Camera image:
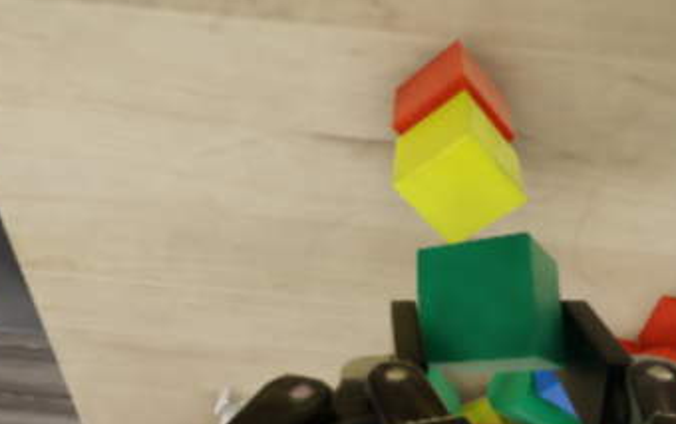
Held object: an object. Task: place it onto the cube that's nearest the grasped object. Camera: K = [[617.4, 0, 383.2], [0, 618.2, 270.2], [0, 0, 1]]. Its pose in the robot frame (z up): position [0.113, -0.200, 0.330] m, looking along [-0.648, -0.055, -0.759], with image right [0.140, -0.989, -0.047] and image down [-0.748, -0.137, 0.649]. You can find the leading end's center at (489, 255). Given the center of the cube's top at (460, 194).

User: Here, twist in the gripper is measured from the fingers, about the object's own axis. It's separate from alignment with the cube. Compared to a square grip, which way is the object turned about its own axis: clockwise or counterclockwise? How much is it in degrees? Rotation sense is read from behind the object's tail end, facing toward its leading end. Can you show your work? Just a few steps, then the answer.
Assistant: Across its leading end, its midline runs from (438, 262) to (544, 247)
Square in the fingers, that would run from (434, 255) to (544, 255)
So it's rolled about 29° counterclockwise
So: Counterclockwise, 29°

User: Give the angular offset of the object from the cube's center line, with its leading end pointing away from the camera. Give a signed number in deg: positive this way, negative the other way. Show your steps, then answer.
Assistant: If it were straight, the object would be seen about 39° from end-on
It's seen about 74° from end-on
Its tail end leans 74 - 39 = 35° farther from the camera, so its leading end points closer to the camera
So: -35

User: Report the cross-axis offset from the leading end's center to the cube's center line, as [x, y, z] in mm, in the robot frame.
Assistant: [-1.7, 6.0, 0.0]

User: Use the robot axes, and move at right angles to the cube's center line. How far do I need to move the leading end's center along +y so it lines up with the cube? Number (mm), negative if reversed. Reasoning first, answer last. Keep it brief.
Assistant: Move right ≈ -6.2 mm, along [0.31, -0.95, 0.00]
Move farther from the camera ≈ -0.3 mm, along [-0.95, -0.31, 0.00]
y: -6.2 × -0.95 + -0.3 × -0.31 = 6.0 mm
So: 6.0

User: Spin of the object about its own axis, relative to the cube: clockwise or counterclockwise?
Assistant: Clockwise

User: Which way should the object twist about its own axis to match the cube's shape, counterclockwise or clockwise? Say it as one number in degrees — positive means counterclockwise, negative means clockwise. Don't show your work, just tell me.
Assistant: 13

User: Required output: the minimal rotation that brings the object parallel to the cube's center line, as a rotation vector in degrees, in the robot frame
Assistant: [-8, 34, 0]

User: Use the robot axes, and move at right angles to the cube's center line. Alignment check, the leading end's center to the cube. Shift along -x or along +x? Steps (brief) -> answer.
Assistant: Move right ≈ -6.2 mm, along [0.31, -0.95, 0.00]
Move farther from the camera ≈ -0.3 mm, along [-0.95, -0.31, 0.00]
x: -6.2 × 0.31 + -0.3 × -0.95 = -1.6 mm
So: -x
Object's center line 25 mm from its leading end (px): (494, 350)
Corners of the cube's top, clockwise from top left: (391, 186), (470, 131), (528, 202), (451, 248)
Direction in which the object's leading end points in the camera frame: [-0.01, -0.97, 0.26]
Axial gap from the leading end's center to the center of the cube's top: 29.6 mm
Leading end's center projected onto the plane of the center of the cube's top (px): (481, 192)
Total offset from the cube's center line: 6.2 mm
